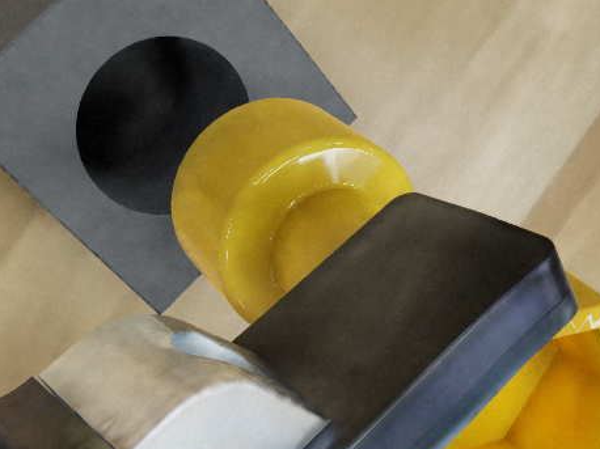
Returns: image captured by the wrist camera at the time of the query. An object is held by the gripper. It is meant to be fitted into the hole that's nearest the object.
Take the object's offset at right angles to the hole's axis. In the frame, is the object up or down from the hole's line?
It's down from the line in the frame.
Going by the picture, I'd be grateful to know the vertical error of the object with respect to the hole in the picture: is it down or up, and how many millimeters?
Down, 3.8 mm
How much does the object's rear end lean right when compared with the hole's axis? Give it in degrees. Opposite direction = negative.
-1
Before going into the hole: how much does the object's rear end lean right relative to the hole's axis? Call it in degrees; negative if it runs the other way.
-1
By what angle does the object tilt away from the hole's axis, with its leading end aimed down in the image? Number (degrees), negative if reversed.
-5
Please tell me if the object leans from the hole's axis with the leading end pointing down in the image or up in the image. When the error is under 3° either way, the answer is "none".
up
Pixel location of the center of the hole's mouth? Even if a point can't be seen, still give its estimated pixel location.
(167, 127)
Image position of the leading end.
(265, 192)
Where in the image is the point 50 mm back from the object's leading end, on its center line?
(444, 351)
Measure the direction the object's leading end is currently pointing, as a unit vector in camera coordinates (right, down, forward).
[-0.47, -0.37, 0.80]
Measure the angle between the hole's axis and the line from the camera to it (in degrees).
22°
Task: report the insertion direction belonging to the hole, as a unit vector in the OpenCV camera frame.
[-0.49, -0.28, 0.83]
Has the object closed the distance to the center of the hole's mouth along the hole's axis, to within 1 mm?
no
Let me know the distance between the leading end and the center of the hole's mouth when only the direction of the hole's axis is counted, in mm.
30.8 mm
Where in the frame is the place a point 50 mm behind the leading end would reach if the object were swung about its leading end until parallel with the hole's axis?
(453, 310)
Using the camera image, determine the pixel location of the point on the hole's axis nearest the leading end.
(237, 170)
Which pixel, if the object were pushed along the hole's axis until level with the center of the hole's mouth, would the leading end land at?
(192, 146)
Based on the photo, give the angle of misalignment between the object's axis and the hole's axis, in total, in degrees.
5°
